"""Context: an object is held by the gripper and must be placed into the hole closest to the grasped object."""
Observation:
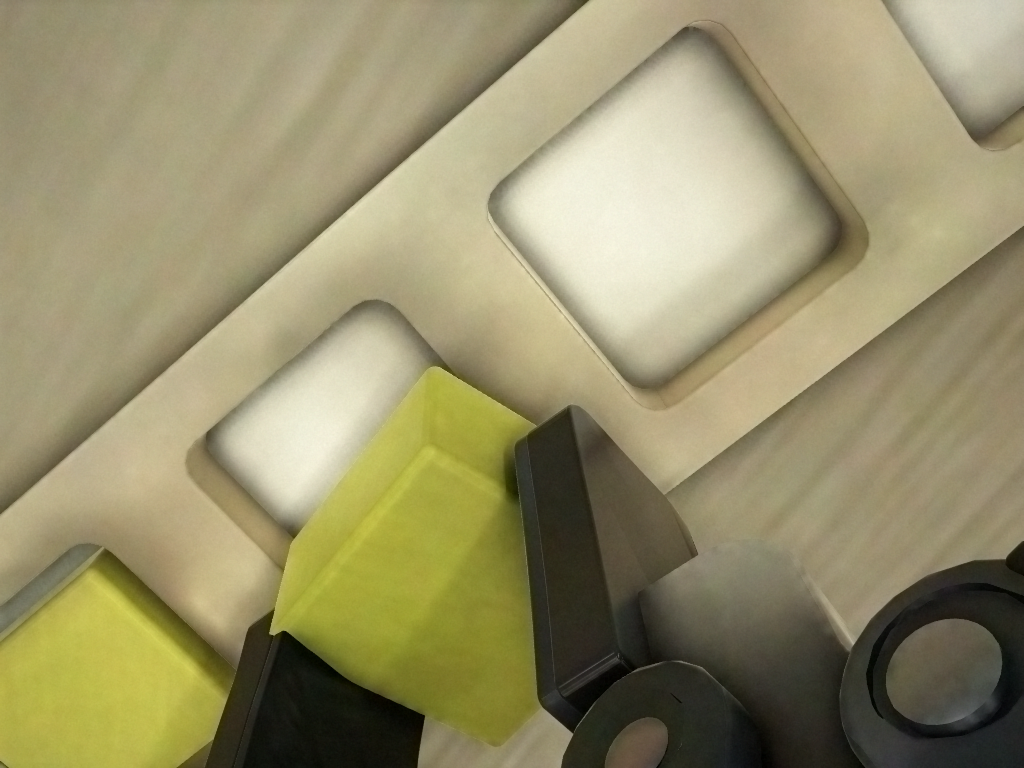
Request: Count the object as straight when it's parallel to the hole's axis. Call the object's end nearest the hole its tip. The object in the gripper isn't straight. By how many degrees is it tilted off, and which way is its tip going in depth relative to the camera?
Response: 13°, tip toward the camera
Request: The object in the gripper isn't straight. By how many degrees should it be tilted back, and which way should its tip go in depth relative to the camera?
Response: 13°, tip away from the camera
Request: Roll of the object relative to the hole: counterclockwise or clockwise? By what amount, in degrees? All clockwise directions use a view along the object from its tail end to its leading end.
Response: 15° counterclockwise
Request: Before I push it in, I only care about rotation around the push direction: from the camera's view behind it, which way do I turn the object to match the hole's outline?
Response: Clockwise
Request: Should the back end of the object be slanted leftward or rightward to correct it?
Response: It should be slanted leftward.
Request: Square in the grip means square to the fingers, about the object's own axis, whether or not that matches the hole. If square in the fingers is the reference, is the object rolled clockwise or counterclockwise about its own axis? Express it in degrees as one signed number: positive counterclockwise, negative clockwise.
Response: 14
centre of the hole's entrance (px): [367, 477]
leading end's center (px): [467, 516]
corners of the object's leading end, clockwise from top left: [432, 358], [649, 489], [495, 646], [288, 542]
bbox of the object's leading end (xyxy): [288, 358, 649, 646]
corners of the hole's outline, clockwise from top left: [170, 460], [377, 285], [561, 493], [359, 648]
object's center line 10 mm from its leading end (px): [467, 573]
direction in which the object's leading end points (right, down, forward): [-0.04, -0.51, 0.86]
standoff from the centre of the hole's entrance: 12.0 mm
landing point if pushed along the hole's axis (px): [468, 477]
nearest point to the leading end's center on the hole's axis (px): [355, 516]
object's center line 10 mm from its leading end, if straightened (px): [465, 555]
